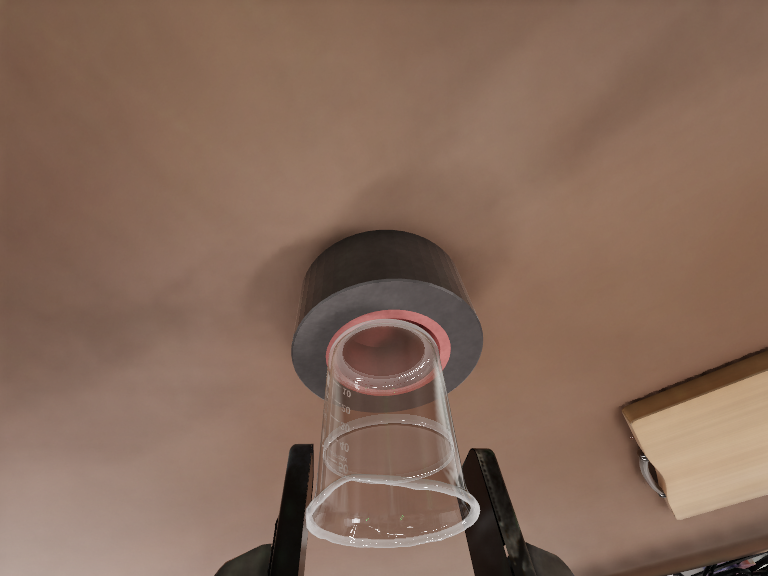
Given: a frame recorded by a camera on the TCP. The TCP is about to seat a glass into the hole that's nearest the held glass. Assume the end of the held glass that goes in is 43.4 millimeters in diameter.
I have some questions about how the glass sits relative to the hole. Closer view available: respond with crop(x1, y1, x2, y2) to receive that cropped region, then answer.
crop(180, 176, 580, 576)
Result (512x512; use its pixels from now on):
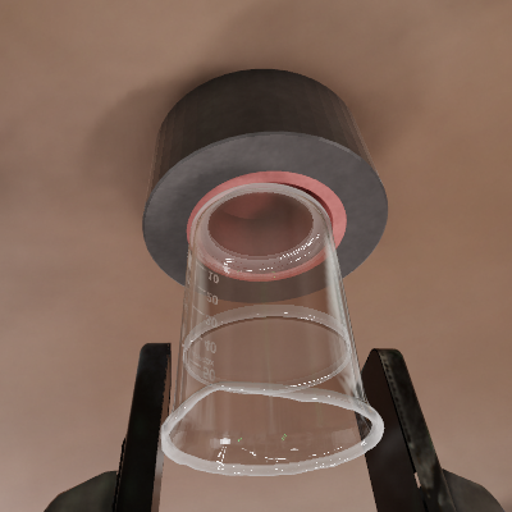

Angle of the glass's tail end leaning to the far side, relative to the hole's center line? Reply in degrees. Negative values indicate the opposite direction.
3

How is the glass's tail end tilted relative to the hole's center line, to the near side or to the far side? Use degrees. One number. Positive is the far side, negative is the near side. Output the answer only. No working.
3

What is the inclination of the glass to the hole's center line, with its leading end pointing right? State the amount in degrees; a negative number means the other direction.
3

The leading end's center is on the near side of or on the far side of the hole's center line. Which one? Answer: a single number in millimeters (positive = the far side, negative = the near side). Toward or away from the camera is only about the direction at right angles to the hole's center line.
-9

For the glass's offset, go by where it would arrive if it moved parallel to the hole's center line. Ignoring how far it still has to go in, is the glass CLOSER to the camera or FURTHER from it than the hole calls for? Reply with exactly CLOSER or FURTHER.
CLOSER

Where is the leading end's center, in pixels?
(260, 224)

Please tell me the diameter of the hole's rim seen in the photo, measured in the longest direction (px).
133 px

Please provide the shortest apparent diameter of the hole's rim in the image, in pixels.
90 px

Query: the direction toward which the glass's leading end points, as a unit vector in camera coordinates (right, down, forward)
[-0.04, -0.65, 0.76]

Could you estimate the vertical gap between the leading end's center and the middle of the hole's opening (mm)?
4 mm

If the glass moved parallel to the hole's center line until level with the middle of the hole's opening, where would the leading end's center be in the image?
(259, 214)

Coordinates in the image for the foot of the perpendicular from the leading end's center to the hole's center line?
(268, 242)

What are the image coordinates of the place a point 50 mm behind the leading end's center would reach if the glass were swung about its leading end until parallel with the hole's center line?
(278, 385)
